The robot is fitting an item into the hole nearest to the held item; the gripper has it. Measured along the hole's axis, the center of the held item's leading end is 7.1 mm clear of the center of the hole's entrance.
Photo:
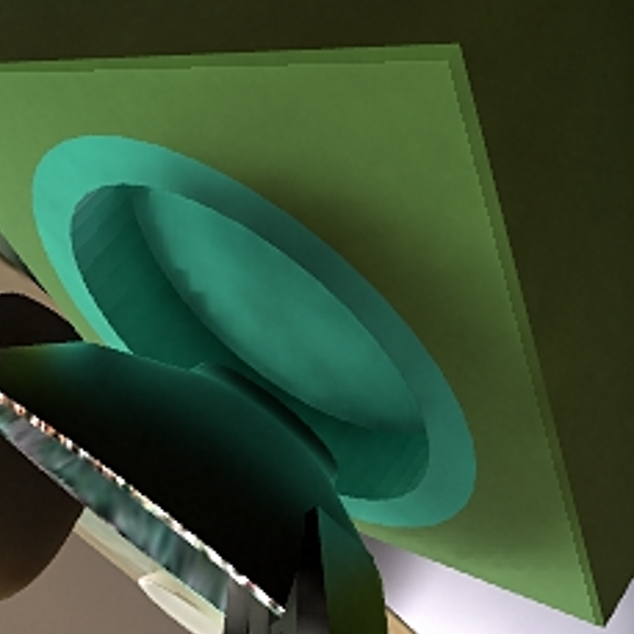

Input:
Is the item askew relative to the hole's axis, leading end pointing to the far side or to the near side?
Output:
near side
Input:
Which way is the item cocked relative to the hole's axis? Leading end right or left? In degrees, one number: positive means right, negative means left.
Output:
1
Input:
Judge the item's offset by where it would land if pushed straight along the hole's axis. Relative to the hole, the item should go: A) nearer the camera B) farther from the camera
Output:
B
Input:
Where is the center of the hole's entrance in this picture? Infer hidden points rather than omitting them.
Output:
(242, 362)
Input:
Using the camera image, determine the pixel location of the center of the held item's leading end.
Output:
(267, 422)
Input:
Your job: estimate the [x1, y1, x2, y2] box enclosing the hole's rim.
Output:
[70, 185, 429, 500]
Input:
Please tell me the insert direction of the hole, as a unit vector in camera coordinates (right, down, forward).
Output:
[0.57, -0.77, 0.28]
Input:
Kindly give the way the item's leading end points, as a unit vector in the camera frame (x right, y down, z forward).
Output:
[0.61, -0.78, 0.16]
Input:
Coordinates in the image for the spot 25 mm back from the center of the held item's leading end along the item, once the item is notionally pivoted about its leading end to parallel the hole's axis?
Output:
(176, 540)
